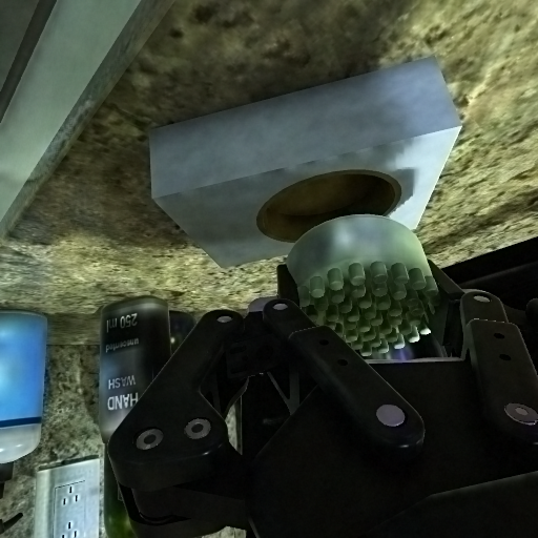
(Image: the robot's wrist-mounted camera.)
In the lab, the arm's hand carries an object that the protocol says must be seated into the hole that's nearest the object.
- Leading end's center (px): (350, 258)
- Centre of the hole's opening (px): (327, 212)
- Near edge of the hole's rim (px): (318, 178)
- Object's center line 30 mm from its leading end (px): (361, 314)
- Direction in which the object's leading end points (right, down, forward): [-0.01, -0.78, 0.63]
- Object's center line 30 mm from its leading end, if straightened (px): (365, 322)
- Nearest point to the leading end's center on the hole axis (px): (337, 257)

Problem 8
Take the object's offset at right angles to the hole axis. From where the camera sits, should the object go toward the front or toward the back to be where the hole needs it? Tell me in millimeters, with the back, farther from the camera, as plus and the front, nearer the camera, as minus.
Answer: -6 mm

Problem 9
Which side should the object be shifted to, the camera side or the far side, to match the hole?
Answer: The camera side, 6 mm.

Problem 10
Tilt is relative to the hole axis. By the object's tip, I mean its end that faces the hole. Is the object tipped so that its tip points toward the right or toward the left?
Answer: Its tip points toward the right.

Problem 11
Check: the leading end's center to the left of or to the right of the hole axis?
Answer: Right

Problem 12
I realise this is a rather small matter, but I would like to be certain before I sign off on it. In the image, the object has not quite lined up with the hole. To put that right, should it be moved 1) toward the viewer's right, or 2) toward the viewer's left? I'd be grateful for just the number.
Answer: 2

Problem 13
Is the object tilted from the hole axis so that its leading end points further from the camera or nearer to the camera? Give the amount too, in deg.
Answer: Further, 20°

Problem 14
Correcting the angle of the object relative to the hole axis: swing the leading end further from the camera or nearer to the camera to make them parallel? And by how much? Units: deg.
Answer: Nearer, 20°
